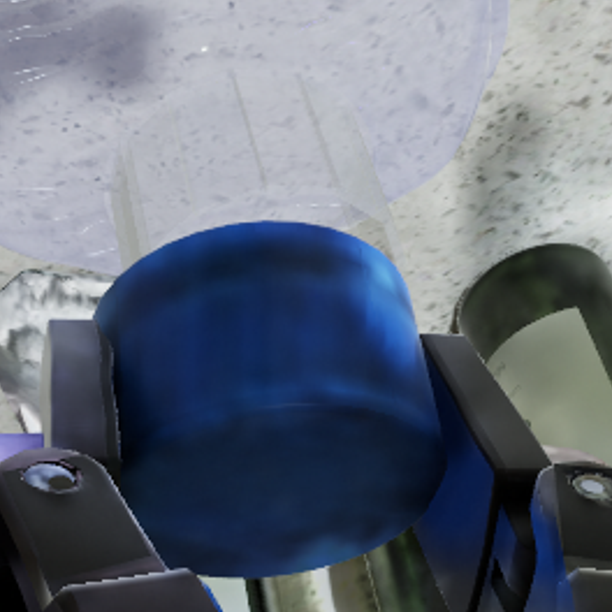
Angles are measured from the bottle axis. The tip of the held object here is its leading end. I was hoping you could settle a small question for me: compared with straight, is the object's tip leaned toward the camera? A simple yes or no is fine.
Yes

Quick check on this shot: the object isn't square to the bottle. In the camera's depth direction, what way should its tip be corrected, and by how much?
Away from the camera, 3.2°

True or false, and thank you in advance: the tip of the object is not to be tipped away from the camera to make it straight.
False

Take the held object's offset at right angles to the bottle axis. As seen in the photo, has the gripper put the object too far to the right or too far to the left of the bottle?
It has put it too far to the left.

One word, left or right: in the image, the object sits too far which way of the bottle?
left

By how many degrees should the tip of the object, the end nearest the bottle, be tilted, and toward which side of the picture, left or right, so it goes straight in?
4.9° to the left

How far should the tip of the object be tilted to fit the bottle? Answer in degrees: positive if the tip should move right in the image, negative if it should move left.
-4.9°

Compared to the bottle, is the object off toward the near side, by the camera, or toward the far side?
Toward the far side, 3.4 mm.
